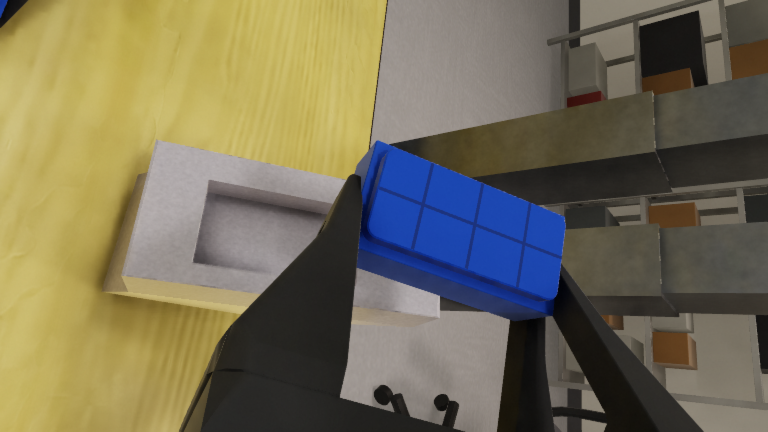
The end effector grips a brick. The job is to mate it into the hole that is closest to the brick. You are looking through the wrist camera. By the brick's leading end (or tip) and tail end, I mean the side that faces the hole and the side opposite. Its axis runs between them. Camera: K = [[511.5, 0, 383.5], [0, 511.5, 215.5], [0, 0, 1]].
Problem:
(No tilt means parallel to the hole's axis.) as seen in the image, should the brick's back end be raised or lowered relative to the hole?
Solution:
it should be raised.

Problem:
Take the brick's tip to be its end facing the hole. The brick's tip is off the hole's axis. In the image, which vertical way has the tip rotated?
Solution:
Up

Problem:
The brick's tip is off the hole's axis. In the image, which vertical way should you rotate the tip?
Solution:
Down

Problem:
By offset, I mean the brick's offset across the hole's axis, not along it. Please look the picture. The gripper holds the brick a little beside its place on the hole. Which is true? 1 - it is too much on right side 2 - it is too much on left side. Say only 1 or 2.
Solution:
1

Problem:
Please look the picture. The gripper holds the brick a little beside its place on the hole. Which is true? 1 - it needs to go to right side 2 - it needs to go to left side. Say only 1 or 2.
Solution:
2

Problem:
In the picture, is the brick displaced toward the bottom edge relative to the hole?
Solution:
Yes

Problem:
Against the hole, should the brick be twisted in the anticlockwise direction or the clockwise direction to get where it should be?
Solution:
anticlockwise

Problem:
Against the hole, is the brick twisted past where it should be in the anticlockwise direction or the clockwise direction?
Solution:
clockwise

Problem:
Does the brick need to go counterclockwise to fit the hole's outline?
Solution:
Yes
